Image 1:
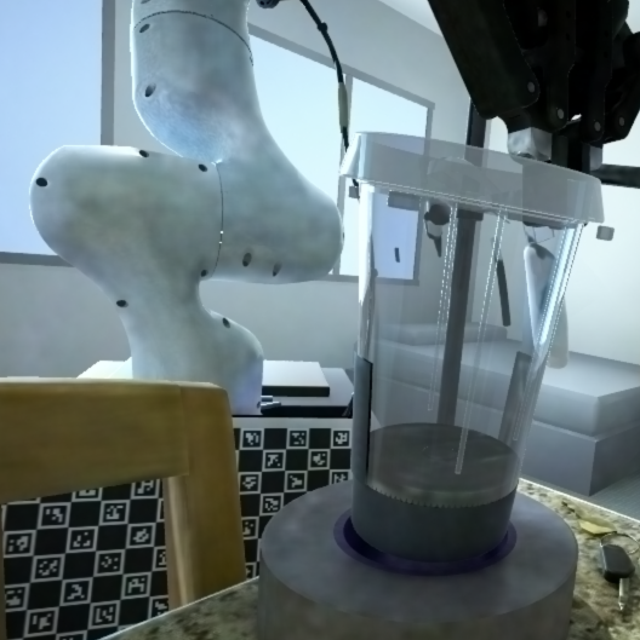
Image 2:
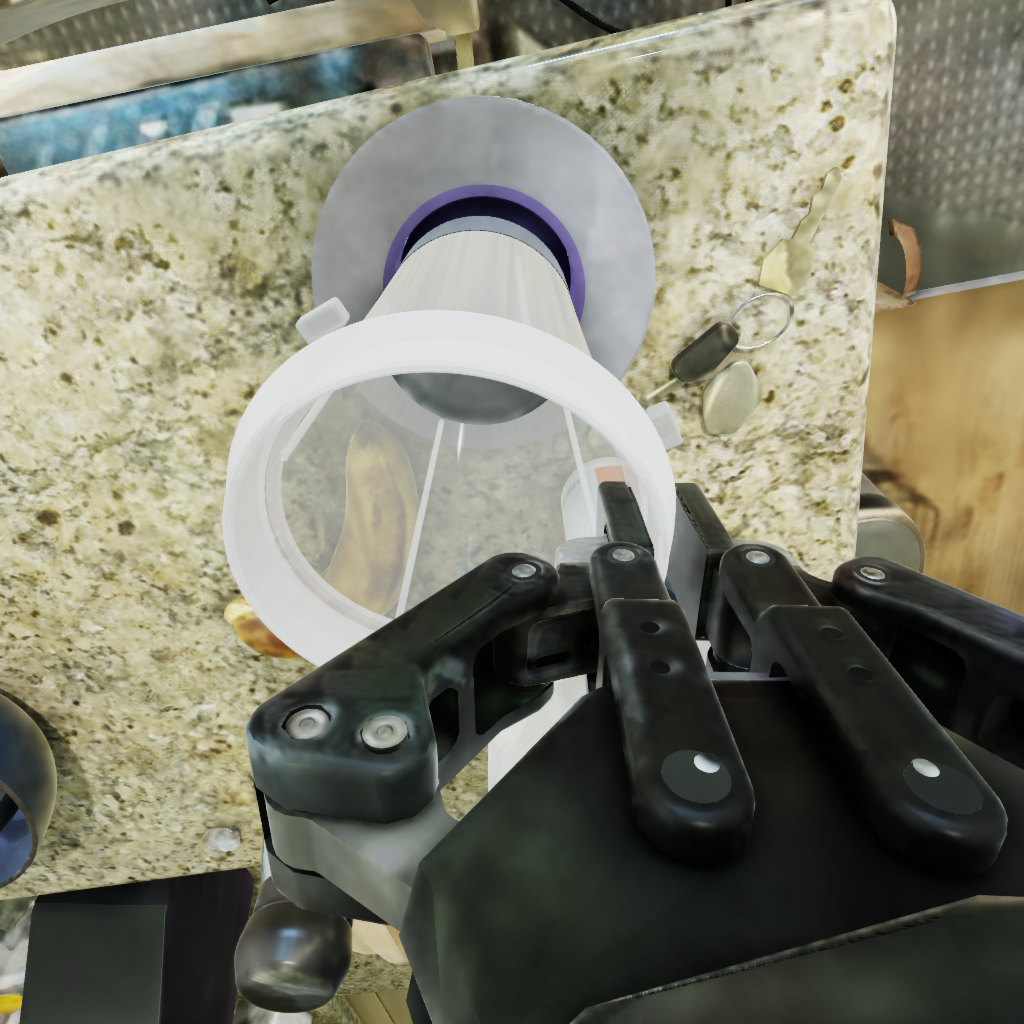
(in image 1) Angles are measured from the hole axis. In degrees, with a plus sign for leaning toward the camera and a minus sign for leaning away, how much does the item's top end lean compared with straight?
+5°

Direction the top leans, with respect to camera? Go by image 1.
Toward the camera.

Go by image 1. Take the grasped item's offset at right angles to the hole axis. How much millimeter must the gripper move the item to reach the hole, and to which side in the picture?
1.0 mm to the left

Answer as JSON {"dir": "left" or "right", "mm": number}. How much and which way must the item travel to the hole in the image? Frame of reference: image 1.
{"dir": "left", "mm": 1.0}

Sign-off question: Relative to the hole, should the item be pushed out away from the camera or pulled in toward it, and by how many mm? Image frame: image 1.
Out away from the camera, 2.9 mm

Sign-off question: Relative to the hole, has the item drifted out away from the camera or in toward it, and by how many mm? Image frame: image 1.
In toward the camera, 2.9 mm

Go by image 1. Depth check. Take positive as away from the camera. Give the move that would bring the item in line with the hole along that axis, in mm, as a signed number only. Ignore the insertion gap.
+2.9

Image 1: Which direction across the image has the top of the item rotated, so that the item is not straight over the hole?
Right

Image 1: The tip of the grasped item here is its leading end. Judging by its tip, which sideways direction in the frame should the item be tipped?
Right

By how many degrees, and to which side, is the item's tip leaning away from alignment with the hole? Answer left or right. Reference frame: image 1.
2 degrees, left
